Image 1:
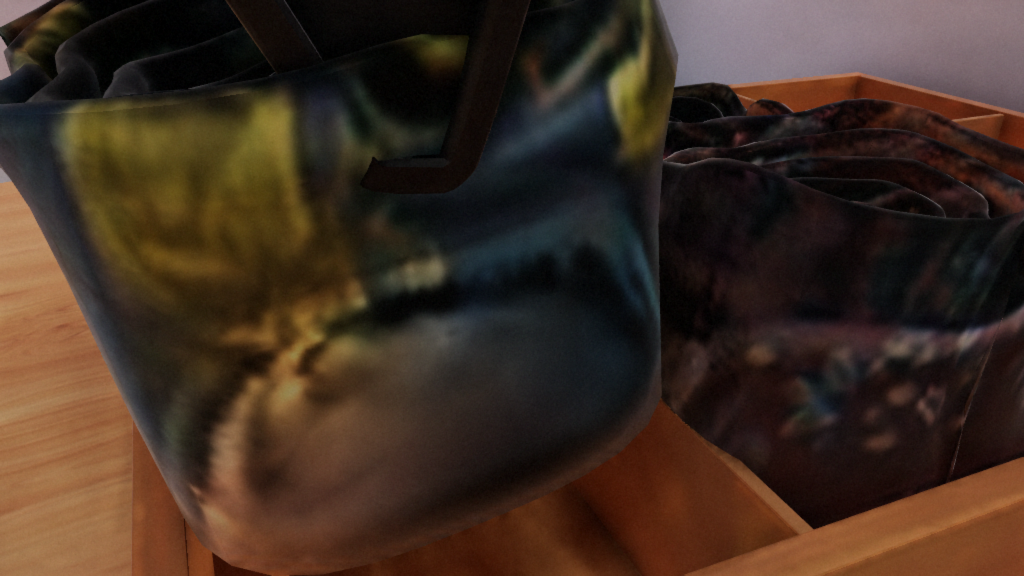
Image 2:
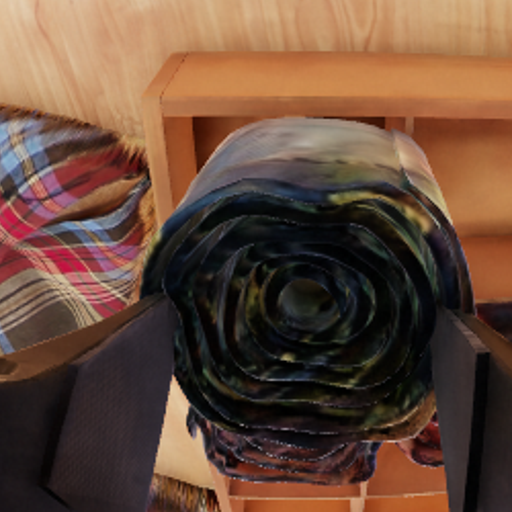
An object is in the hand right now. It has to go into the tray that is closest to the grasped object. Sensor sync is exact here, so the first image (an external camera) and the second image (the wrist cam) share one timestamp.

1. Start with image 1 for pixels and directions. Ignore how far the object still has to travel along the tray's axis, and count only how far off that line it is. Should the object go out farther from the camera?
No
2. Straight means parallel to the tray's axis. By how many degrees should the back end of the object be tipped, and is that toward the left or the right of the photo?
8.0°, toward the right.
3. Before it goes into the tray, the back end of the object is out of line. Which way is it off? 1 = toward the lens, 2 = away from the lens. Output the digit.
1
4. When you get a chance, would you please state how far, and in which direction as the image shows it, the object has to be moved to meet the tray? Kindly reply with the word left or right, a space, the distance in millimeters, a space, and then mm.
right 6 mm
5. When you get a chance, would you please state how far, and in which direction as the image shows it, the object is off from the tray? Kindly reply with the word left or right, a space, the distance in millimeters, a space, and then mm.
left 6 mm
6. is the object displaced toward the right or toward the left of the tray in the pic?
toward the left
